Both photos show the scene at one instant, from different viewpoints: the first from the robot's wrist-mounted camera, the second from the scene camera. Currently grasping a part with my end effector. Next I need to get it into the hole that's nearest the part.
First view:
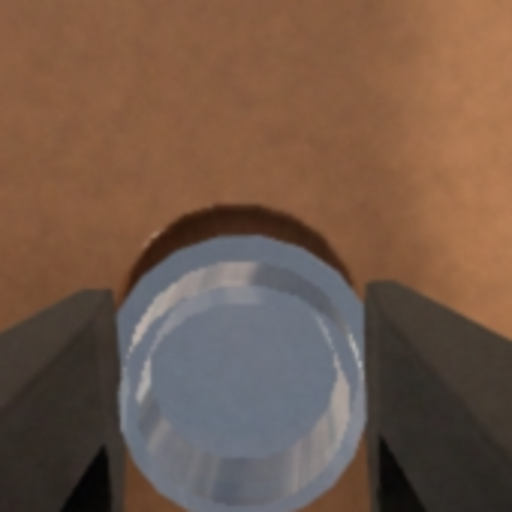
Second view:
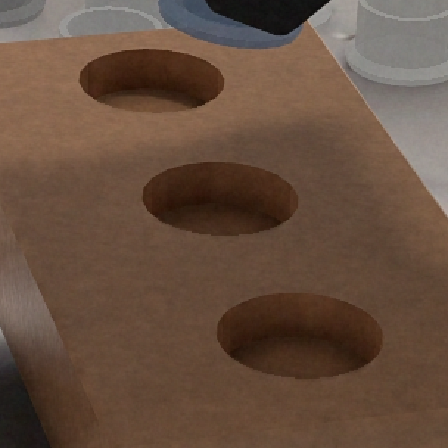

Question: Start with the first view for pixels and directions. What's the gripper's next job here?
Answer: Swing the part's rear end 8° toward the top of the picture, pivoting on its leading end. Shift the part 1.6 mm to the left. Then push it straight in.
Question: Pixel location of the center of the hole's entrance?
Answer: [237, 326]
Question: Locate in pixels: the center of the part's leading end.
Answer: [243, 365]
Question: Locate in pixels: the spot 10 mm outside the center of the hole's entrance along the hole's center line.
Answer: [234, 335]
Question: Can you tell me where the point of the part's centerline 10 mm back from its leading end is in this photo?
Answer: [243, 395]
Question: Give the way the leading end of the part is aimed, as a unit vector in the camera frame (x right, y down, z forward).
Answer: [-0.10, -0.25, 0.96]
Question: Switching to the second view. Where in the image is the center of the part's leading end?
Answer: [229, 20]
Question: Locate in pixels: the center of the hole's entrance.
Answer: [220, 197]
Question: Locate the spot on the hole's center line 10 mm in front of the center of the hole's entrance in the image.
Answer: [222, 142]
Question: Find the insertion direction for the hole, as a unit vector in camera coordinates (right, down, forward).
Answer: [-0.04, 0.87, 0.49]
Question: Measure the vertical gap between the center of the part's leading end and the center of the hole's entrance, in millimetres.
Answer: 30.3 mm
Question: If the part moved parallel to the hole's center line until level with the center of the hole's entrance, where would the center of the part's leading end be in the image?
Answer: [222, 193]
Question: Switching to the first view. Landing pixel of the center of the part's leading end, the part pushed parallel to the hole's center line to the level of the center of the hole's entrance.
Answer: [253, 333]
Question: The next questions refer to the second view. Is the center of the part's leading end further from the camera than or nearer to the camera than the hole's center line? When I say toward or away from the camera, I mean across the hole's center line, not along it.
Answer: further
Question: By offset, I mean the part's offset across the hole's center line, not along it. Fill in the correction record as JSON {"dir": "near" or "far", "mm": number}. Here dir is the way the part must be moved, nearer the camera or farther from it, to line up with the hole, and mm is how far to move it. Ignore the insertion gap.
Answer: {"dir": "near", "mm": 1.7}
